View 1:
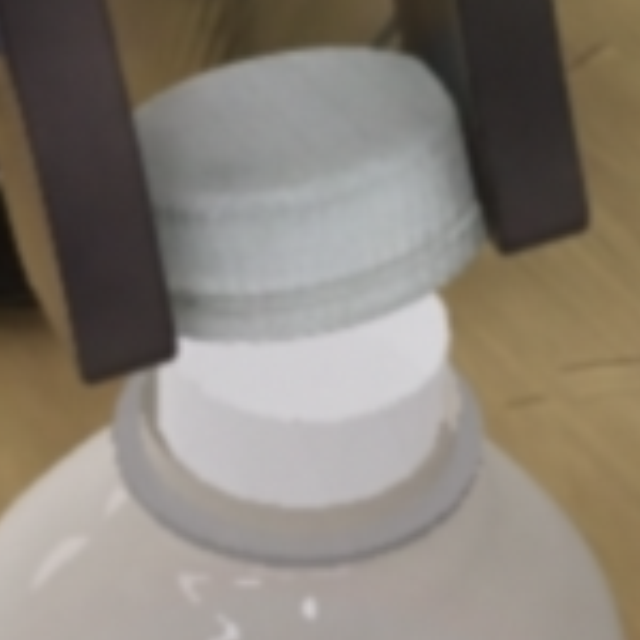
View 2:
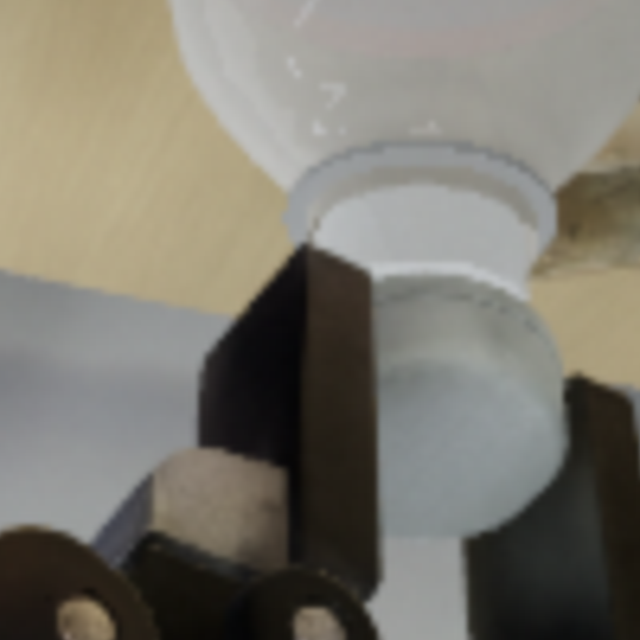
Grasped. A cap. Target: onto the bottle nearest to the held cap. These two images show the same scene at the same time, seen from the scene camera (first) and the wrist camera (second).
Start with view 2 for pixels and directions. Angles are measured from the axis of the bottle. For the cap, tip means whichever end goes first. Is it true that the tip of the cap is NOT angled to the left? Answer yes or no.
no

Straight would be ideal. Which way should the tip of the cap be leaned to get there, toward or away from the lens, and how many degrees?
Toward the lens, 19°
